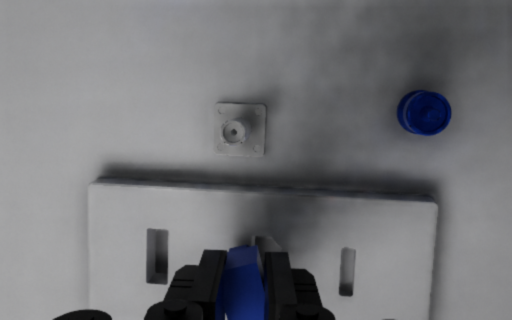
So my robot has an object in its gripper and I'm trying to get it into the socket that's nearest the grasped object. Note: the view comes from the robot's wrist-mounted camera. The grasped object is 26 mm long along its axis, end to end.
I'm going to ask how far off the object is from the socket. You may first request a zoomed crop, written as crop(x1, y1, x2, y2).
crop(210, 210, 320, 320)
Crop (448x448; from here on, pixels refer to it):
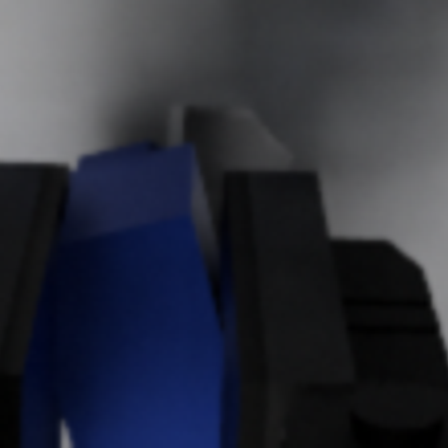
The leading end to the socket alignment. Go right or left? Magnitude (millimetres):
5 mm right
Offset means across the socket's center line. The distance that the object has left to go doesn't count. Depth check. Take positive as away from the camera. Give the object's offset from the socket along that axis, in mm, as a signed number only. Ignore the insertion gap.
+3
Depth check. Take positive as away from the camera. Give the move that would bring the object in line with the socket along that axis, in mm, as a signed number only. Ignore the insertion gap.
-3
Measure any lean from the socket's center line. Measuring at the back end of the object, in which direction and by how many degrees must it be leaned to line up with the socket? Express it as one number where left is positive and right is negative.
+6°
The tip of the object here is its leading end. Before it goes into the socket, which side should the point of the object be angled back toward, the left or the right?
It should be angled back toward the right.
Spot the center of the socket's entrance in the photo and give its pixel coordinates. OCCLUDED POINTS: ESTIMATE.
[227, 219]
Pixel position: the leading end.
[150, 239]
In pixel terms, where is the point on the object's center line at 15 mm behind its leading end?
[145, 310]
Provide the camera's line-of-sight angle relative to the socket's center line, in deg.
19
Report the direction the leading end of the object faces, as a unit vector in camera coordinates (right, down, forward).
[0.01, -0.14, 0.99]
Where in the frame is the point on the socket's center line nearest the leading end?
[224, 227]
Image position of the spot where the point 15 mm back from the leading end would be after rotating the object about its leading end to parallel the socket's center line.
[125, 307]
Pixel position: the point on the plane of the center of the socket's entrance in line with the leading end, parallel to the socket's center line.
[153, 230]
